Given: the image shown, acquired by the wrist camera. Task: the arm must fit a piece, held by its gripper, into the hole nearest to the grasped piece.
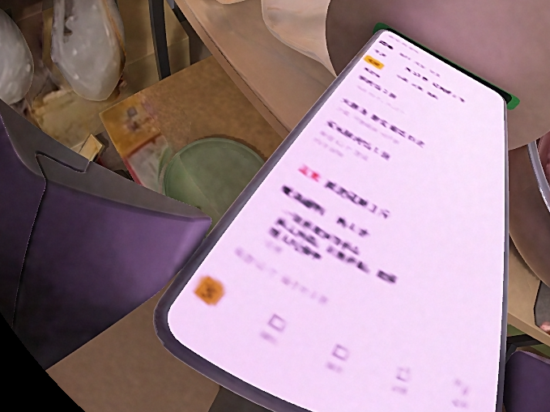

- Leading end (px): x=442, y=66
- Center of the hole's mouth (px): x=447, y=68
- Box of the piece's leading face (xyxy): [382, 27, 502, 102]
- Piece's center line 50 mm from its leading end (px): x=425, y=120
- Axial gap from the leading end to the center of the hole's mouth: 1.9 mm
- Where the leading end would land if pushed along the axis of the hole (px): x=443, y=64

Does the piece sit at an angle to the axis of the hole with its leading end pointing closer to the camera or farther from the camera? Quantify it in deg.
Farther, 13°

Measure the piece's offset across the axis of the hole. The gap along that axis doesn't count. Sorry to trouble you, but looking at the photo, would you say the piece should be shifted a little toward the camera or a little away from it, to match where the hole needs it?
away

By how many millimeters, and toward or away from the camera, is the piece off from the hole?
1.6 mm toward the camera.

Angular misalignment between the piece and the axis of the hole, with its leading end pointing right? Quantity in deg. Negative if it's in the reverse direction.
-1

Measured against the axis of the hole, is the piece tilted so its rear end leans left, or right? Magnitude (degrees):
Right, 1°
